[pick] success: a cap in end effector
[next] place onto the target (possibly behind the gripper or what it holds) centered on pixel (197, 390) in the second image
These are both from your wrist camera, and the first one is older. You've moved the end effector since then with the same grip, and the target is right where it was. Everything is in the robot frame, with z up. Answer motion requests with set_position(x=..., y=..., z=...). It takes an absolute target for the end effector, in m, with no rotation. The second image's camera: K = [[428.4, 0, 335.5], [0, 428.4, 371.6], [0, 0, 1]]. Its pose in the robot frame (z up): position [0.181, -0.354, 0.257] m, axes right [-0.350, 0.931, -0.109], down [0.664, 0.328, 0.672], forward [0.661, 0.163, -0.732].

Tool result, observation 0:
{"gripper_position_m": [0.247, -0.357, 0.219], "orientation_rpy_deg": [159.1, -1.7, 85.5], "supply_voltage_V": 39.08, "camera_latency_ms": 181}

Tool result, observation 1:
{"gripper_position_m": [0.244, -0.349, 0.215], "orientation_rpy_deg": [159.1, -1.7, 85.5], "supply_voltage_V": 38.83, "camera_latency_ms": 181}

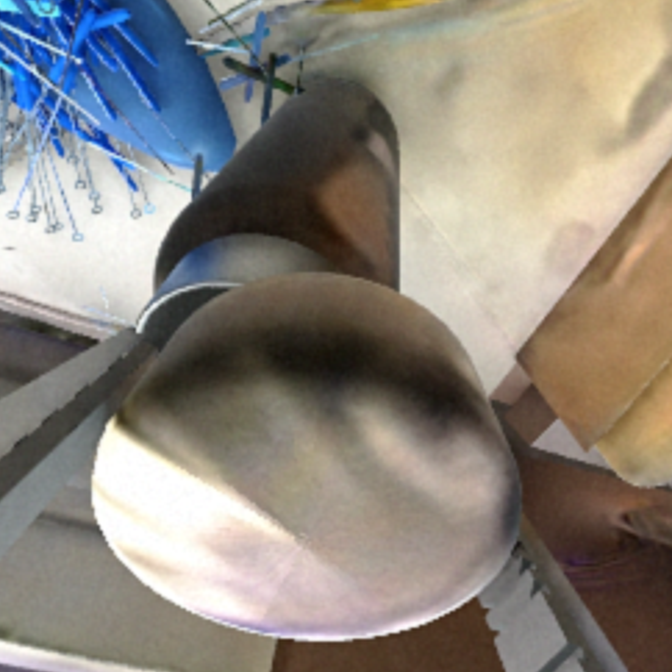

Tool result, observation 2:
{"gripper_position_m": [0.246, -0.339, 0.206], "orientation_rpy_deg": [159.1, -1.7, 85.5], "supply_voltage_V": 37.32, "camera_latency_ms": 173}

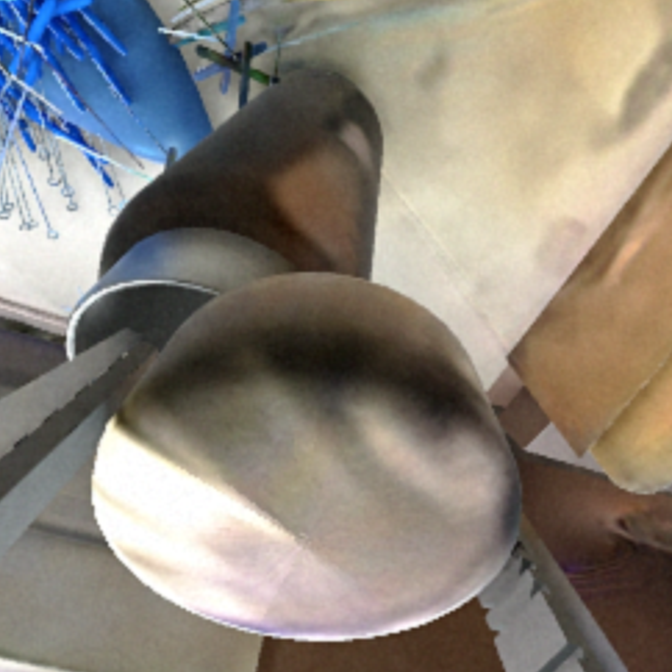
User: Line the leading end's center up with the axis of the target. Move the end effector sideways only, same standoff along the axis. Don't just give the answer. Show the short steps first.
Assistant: Now at [0.246, -0.339, 0.206]
Move by [0.010, -0.027, 0.000]
x: 0.246 + 0.010 = 0.256
y: -0.339 - 0.027 = -0.366
z: 0.206 + 0.000 = 0.206
So: set_position(x=0.256, y=-0.366, z=0.206)

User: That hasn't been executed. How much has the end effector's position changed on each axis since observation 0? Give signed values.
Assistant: [-0.001, 0.018, -0.013]

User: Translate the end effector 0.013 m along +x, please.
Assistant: set_position(x=0.259, y=-0.339, z=0.206)
